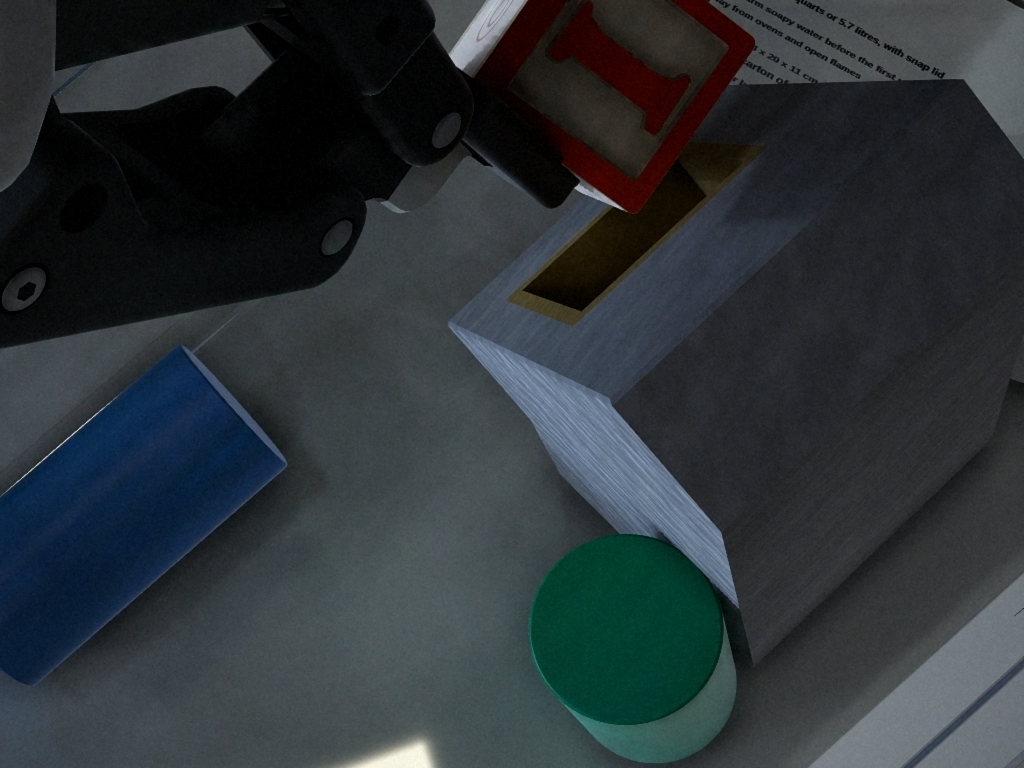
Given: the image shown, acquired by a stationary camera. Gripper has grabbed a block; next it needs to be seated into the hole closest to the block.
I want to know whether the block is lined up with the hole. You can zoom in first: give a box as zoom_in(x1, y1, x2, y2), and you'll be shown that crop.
zoom_in(430, 0, 990, 560)
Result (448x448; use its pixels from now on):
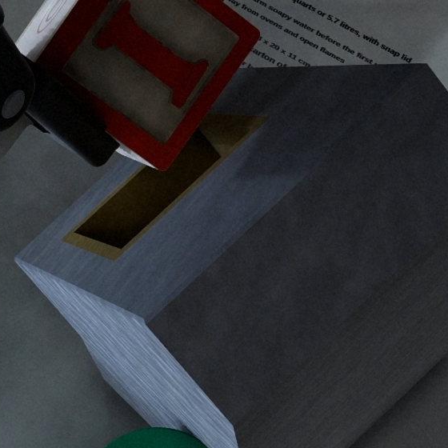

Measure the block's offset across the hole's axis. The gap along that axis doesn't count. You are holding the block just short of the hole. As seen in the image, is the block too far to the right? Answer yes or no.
Yes
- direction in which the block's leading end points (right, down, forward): [0.79, 0.55, 0.26]

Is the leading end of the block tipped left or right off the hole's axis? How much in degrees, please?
right, 14°

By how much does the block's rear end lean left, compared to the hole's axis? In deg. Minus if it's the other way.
+14
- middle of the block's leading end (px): (190, 98)

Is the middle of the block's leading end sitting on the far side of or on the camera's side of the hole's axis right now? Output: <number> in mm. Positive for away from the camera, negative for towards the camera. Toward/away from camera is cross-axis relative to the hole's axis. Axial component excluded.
+4.2

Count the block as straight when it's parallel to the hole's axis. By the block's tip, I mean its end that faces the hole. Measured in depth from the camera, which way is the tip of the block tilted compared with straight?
Away from the camera

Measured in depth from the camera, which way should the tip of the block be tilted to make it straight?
Toward the camera
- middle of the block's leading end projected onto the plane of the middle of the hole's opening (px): (215, 128)

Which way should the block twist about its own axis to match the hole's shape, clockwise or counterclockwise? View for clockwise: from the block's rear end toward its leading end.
counterclockwise
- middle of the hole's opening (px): (159, 182)
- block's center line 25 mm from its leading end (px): (80, 16)

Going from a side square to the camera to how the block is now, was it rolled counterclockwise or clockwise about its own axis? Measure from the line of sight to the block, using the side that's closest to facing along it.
counterclockwise
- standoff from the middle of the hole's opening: 7.3 mm

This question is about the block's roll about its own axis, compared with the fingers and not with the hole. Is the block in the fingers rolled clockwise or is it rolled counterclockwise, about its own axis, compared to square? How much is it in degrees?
counterclockwise, 1°
